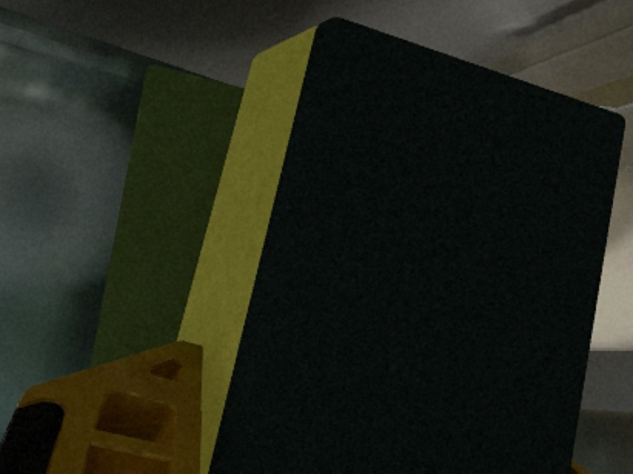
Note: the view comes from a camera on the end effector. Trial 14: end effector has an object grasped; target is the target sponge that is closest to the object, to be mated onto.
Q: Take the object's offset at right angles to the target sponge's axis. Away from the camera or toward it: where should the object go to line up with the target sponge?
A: Toward it
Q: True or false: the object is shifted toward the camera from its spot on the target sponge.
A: False
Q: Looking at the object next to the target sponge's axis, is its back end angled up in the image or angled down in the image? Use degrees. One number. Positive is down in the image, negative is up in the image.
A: -1.5
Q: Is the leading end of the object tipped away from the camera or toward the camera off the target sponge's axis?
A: Away
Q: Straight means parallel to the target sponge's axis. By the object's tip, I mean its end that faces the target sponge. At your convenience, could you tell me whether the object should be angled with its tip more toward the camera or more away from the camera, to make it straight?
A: Toward
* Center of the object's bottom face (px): (370, 295)
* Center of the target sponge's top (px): (258, 270)
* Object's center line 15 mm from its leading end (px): (401, 291)
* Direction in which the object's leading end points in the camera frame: [-0.45, 0.20, 0.87]
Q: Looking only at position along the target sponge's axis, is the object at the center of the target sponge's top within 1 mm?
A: No
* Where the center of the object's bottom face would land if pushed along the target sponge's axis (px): (278, 303)
